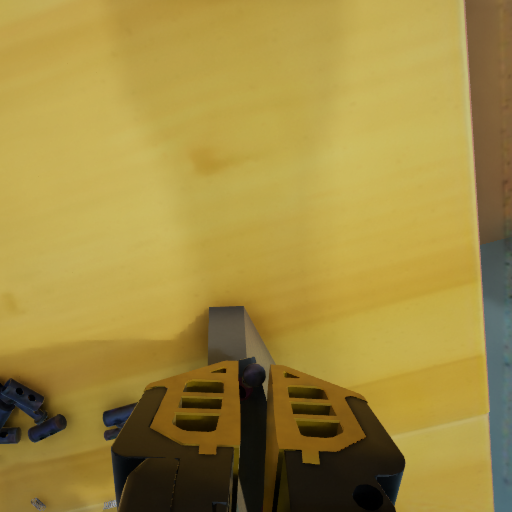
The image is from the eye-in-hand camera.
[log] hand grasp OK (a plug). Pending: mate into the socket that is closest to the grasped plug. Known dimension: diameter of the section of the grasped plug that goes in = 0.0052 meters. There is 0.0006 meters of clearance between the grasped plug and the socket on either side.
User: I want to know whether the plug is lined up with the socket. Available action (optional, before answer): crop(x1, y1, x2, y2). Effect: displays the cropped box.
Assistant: crop(200, 330, 300, 430)
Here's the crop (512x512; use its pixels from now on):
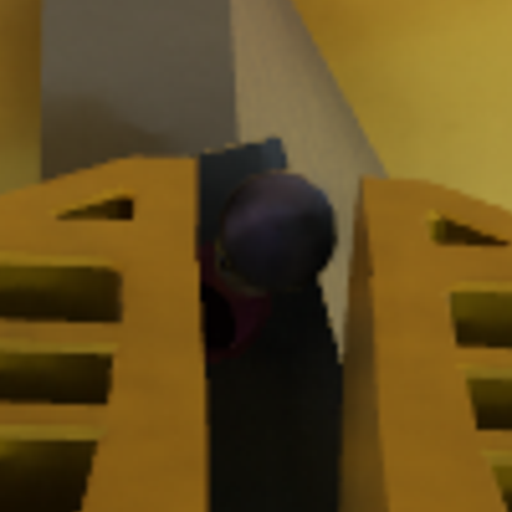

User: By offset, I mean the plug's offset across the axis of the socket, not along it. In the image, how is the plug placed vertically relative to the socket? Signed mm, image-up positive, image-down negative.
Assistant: +2.7 mm

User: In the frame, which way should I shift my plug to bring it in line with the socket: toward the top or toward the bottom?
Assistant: bottom

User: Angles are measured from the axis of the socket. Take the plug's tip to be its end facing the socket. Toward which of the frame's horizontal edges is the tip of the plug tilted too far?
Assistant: Toward the top edge

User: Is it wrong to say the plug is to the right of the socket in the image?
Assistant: No

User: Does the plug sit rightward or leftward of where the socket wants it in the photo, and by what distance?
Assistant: Rightward, 2.3 mm

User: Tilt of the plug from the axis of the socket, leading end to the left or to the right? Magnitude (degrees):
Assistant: Right, 3 degrees

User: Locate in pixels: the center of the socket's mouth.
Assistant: (212, 301)

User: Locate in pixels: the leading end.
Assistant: (251, 256)

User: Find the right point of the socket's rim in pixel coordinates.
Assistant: (259, 303)

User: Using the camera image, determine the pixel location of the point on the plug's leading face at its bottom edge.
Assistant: (251, 296)

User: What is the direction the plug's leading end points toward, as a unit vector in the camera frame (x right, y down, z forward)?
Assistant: [-0.11, 0.32, 0.94]

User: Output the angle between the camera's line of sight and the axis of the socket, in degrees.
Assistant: 13 degrees

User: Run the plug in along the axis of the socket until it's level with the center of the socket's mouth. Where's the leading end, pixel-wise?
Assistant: (246, 262)
